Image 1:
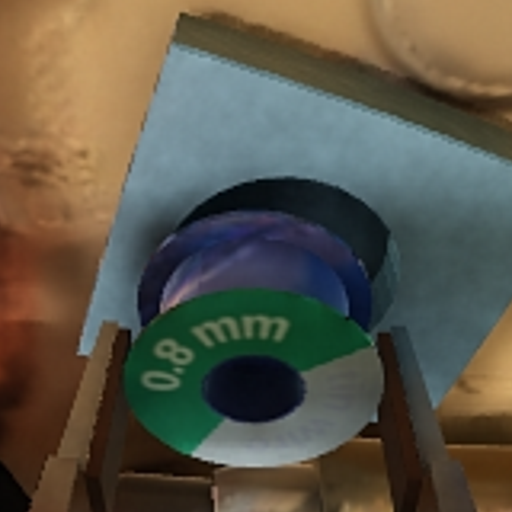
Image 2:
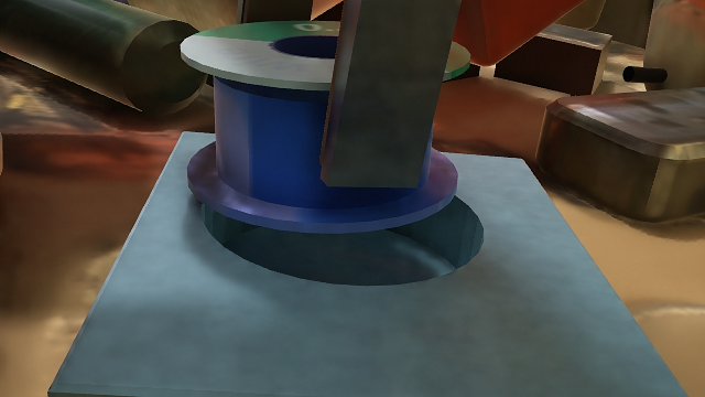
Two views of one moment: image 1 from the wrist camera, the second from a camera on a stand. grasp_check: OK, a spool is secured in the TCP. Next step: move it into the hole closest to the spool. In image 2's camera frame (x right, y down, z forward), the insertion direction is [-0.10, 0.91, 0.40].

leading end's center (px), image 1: (254, 305)
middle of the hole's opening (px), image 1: (281, 281)
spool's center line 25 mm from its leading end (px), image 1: (253, 383)
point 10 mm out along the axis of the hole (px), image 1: (282, 307)
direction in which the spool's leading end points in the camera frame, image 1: [-0.05, -0.69, 0.72]
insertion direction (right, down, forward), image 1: [-0.08, -0.65, 0.76]
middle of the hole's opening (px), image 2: (344, 212)
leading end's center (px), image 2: (323, 174)
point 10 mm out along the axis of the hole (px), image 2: (348, 168)
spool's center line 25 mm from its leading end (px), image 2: (326, 57)
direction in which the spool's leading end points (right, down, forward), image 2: [-0.04, 0.92, 0.40]
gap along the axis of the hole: 6.1 mm
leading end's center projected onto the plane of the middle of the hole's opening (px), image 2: (321, 200)
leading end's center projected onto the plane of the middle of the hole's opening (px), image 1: (254, 290)

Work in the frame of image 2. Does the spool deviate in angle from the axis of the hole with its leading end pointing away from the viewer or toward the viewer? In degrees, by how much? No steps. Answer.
toward, 1°

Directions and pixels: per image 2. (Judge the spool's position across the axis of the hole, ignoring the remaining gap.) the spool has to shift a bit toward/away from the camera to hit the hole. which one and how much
toward, 4.9 mm

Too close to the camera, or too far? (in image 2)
Too far.

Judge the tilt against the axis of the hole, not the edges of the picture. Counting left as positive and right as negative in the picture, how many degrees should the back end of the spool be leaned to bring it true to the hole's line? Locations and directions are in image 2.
-3°

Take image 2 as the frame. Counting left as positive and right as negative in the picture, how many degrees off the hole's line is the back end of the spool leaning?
3°

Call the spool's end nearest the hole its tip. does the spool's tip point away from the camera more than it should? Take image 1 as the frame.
no

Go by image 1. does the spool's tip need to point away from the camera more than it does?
yes

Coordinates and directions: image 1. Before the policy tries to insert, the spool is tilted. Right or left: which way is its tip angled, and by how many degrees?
Right, 2 degrees

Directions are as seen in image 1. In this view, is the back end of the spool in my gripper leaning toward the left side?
Yes
